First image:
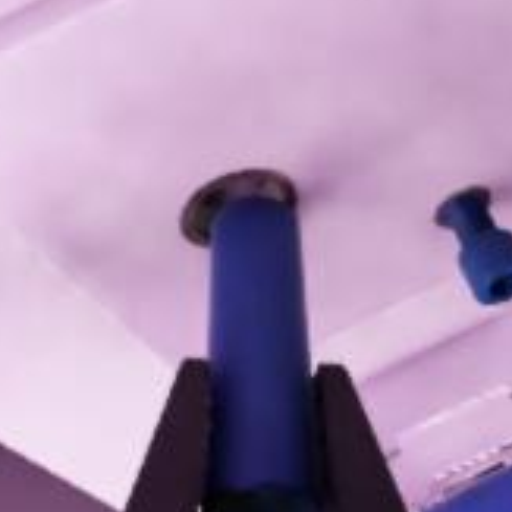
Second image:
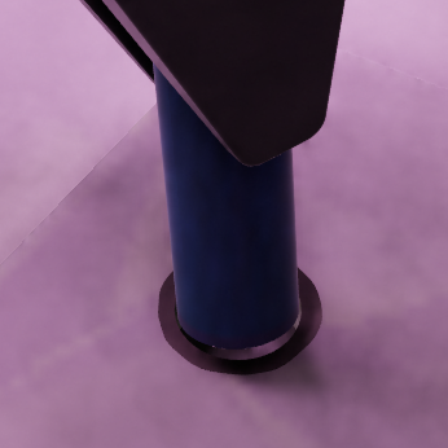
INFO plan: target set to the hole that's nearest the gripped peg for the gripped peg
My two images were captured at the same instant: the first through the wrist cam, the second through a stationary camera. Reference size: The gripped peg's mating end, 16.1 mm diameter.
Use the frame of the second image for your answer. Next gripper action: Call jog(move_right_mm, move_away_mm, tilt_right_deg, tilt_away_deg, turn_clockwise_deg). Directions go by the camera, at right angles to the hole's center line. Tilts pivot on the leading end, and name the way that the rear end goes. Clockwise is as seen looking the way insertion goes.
jog(-0.1, 2.9, 3, -14, 0)
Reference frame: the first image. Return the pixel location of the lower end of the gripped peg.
[255, 225]
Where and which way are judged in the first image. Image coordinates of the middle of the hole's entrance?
[239, 211]
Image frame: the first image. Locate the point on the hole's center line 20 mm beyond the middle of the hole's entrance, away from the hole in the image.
[268, 309]
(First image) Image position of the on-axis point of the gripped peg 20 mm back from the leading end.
[258, 322]
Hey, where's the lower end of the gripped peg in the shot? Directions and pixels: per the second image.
[238, 312]
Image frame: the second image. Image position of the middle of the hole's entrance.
[237, 307]
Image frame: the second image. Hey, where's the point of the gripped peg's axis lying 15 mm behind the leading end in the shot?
[231, 217]
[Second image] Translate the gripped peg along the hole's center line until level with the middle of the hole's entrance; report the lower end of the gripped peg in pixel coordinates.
[238, 325]
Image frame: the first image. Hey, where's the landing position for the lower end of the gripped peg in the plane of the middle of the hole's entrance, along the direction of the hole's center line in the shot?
[252, 214]
